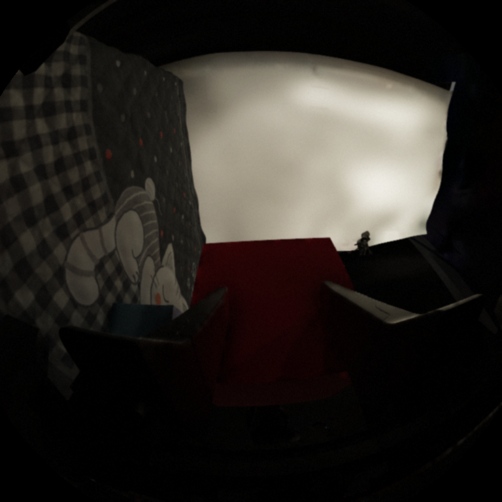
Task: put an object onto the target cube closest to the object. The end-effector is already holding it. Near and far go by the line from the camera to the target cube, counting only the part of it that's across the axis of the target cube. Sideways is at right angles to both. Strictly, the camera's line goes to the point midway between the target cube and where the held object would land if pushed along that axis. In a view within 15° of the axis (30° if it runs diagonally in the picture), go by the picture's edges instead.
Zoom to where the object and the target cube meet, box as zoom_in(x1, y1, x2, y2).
zoom_in(90, 200, 340, 450)
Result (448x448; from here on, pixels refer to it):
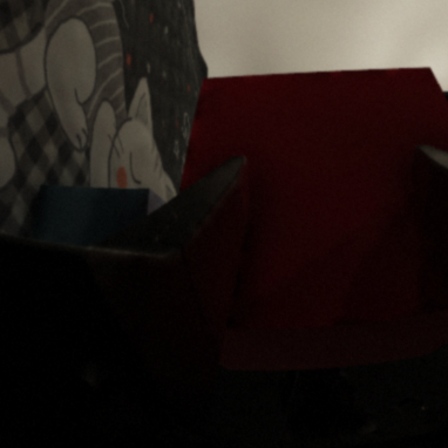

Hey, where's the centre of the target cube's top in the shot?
(168, 264)

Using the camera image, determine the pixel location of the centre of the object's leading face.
(211, 241)

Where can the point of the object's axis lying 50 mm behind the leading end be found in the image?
(328, 238)

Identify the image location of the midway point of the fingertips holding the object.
(332, 168)

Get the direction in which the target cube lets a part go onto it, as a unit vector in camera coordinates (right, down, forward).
[-1.00, 0.05, -0.01]

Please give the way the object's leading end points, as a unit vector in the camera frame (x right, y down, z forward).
[-1.00, 0.05, 0.00]

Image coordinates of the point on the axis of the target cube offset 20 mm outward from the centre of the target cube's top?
(208, 265)

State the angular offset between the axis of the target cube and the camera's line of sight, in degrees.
71°

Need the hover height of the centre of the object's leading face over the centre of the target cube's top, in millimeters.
24.8 mm

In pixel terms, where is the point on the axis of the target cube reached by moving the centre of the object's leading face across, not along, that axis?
(218, 265)

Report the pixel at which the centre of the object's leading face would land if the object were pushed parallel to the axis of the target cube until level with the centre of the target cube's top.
(158, 240)

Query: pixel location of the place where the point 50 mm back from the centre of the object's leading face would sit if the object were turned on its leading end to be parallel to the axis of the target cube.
(328, 237)

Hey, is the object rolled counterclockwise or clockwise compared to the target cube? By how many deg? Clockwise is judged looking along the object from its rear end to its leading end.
Clockwise, 18°

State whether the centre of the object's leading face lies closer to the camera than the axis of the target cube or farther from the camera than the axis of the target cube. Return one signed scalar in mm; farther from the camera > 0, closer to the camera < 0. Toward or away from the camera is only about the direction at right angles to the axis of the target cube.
-13.4

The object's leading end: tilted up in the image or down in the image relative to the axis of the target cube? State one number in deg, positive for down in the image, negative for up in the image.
0
